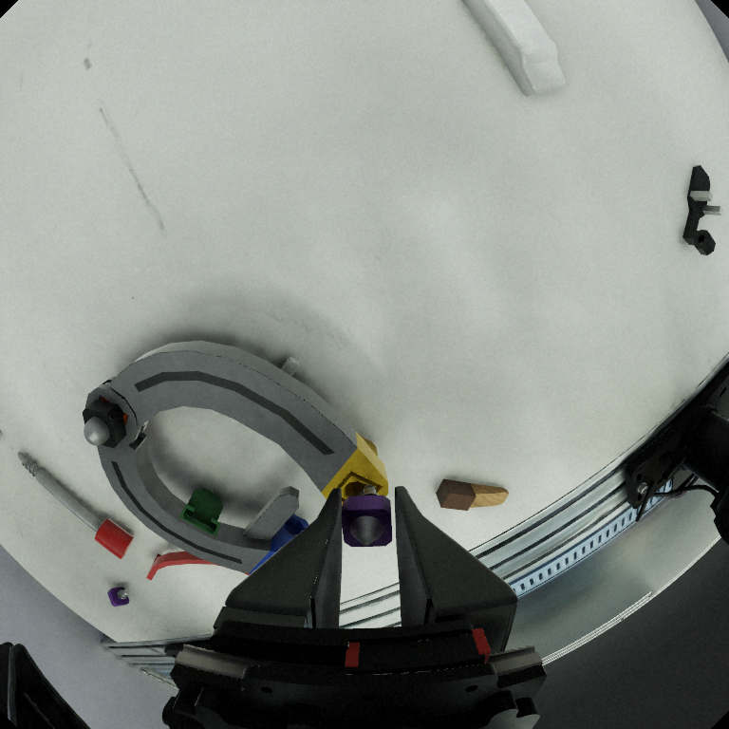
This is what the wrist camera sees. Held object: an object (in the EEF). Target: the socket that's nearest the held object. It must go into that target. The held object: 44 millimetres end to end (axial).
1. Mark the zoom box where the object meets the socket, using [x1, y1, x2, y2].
[310, 450, 410, 550]
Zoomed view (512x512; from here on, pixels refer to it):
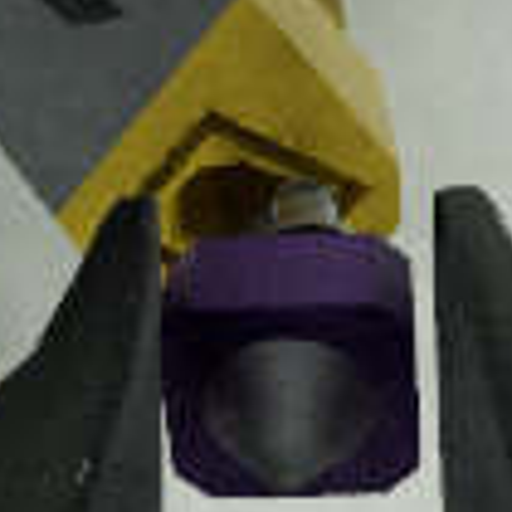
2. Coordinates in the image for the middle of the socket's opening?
(233, 212)
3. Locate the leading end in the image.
(305, 196)
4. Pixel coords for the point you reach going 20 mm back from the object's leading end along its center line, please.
(296, 311)
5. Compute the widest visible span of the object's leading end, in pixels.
63
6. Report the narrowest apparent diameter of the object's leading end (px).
52
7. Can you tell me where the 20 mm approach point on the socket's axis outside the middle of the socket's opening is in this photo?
(244, 349)
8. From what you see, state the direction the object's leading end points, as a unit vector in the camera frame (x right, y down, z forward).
[0.05, -0.19, 0.98]
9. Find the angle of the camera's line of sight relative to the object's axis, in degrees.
32
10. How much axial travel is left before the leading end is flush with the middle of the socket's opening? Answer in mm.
3 mm
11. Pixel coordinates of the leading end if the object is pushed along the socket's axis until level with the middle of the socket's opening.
(302, 176)
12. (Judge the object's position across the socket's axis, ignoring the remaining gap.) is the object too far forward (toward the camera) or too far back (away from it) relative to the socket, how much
too far forward, 4 mm
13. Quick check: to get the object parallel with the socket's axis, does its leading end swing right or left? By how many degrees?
6 degrees left
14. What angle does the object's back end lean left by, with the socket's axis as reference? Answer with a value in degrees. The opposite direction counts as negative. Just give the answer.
6
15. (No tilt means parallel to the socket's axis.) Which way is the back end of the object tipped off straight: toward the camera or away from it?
The back end is tipped toward the camera.
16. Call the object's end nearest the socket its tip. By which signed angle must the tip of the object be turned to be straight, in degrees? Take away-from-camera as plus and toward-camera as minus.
-10°
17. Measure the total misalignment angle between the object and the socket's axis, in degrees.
11
